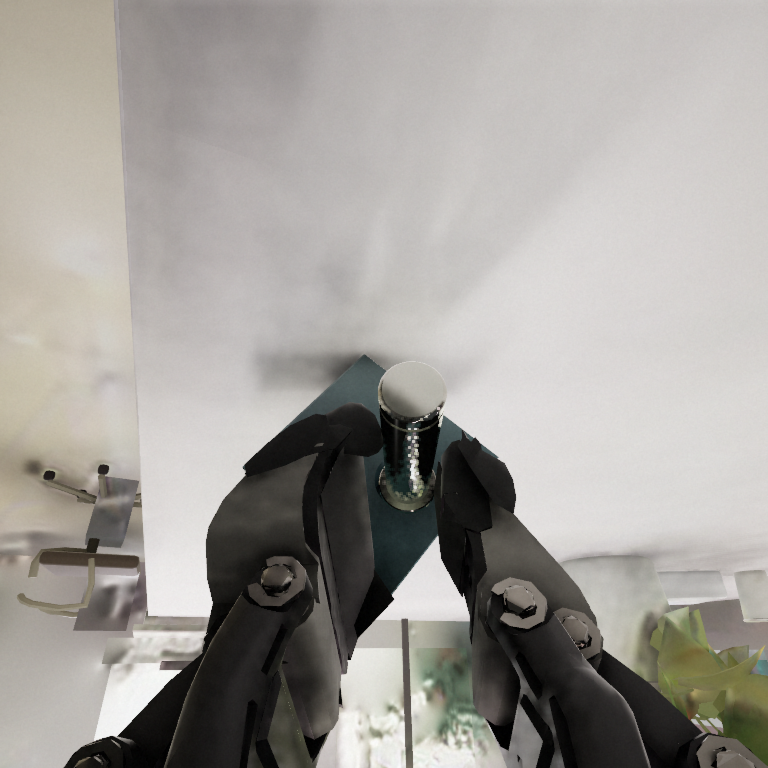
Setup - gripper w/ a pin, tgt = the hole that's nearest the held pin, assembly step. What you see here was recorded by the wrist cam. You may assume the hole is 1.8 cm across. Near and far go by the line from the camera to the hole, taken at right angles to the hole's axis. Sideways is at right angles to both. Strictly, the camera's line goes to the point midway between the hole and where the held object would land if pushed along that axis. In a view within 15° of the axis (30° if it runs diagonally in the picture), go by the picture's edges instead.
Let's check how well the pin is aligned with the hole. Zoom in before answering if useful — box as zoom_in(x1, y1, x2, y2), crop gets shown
zoom_in(330, 360, 570, 600)
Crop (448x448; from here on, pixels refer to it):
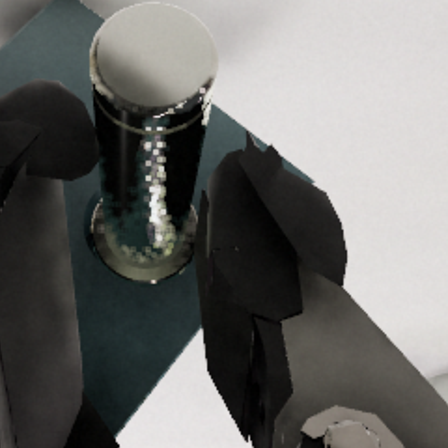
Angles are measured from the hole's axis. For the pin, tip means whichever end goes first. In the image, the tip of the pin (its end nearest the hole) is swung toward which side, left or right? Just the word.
right
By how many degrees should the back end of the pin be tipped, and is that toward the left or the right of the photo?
5°, toward the right.
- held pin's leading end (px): [144, 234]
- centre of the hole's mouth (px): [136, 225]
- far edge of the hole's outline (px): [153, 178]
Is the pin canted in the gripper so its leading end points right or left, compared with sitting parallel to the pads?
left
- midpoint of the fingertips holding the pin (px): [143, 194]
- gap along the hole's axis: 17 mm
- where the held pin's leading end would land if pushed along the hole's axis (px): [133, 265]
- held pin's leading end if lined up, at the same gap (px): [148, 189]
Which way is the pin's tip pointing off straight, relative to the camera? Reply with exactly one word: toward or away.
away
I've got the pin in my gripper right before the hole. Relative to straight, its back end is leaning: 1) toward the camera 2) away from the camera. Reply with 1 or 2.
1
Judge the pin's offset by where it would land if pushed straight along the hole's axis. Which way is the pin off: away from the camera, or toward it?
toward
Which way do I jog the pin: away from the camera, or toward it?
away
